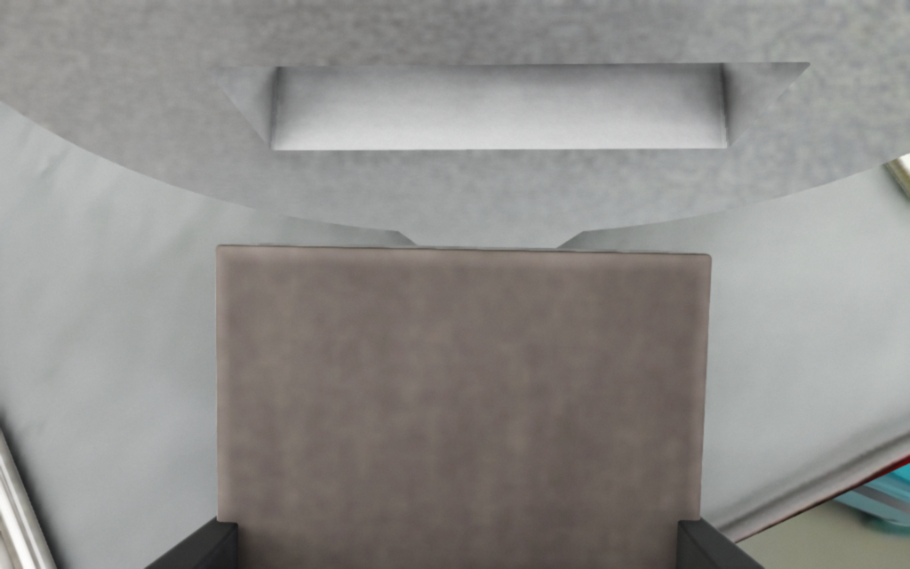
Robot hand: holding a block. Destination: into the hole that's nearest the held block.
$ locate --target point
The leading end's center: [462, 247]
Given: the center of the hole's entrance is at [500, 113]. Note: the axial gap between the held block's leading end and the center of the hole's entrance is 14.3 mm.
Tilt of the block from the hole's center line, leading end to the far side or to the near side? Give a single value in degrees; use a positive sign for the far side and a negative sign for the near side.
-14
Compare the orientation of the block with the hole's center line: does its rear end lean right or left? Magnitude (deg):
Left, 1°
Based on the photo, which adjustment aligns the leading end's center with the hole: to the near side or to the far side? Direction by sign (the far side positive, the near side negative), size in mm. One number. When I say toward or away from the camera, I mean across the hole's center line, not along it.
-18
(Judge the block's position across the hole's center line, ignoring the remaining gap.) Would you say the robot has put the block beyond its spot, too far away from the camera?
Yes
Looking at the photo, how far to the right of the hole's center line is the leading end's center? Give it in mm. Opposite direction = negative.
-5
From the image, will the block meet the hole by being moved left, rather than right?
No
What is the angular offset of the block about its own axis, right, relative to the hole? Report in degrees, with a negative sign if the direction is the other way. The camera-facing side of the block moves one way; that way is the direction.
1
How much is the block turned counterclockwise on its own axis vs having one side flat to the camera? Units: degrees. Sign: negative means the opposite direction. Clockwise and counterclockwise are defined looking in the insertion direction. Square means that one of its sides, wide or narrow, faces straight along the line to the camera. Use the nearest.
1
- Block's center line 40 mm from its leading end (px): [457, 496]
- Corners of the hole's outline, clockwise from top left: [204, 67], [813, 61], [727, 148], [271, 150]
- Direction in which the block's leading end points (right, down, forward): [0.02, -1.00, -0.07]
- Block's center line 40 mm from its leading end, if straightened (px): [460, 514]
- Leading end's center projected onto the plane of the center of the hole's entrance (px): [463, 160]
